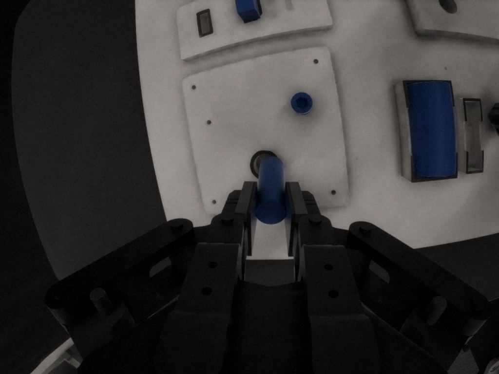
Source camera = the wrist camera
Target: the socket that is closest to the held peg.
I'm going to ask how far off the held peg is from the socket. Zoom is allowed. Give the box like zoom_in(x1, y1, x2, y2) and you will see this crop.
zoom_in(210, 120, 310, 220)
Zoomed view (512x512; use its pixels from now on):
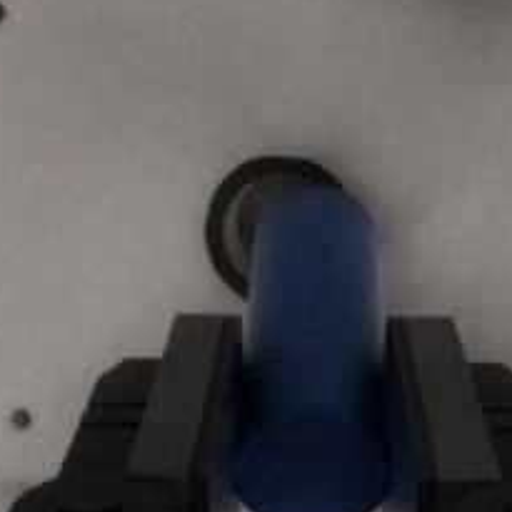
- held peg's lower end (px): (316, 238)
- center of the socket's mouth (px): (283, 235)
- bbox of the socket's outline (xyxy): [222, 174, 343, 296]
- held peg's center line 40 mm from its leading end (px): (312, 415)
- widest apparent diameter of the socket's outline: 124 px
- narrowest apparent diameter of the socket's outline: 119 px
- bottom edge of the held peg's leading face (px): (315, 291)
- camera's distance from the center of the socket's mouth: 16.6 cm
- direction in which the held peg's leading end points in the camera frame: [0.09, -0.54, 0.84]
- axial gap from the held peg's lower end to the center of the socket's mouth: 4.1 mm
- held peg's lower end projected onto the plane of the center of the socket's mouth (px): (321, 233)

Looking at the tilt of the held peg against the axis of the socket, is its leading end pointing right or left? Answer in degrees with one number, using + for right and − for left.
-10

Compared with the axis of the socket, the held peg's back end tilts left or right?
right

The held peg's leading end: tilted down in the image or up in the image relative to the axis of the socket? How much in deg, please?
up, 17°

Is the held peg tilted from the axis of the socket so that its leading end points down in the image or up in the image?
up

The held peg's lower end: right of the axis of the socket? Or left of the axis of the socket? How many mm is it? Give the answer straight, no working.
right, 5.3 mm
